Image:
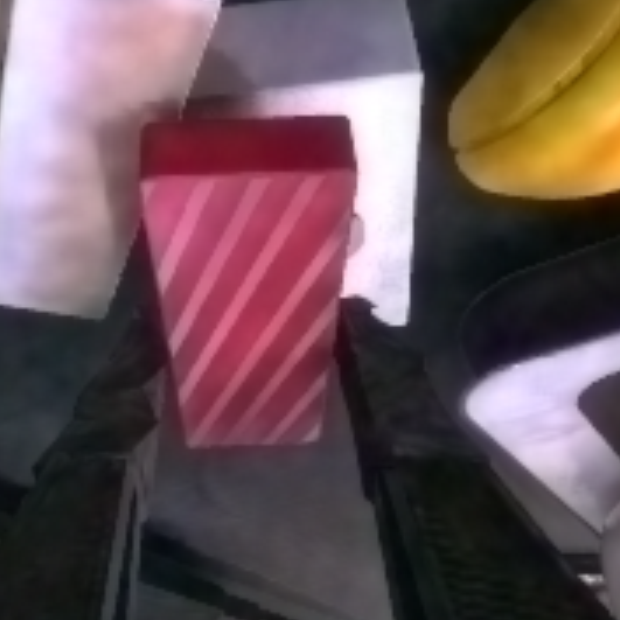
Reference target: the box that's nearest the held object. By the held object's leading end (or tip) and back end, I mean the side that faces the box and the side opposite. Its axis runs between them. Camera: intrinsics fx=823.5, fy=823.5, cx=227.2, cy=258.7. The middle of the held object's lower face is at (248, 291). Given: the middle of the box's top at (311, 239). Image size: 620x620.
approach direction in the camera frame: [-0.02, -0.81, 0.59]
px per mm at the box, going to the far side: 3.4
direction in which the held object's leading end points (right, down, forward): [-0.03, -0.81, 0.58]
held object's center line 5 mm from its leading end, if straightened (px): (249, 319)
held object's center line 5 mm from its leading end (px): (249, 319)
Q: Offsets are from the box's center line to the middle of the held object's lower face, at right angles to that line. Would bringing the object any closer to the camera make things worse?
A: Yes
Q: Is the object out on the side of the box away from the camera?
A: No
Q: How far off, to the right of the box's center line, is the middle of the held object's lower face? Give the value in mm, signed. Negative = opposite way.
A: -10.9
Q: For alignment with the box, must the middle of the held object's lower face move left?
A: no
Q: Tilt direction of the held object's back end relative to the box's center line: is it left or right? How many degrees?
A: 1 degree right
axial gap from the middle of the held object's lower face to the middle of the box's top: 17.6 mm
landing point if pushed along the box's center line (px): (245, 204)
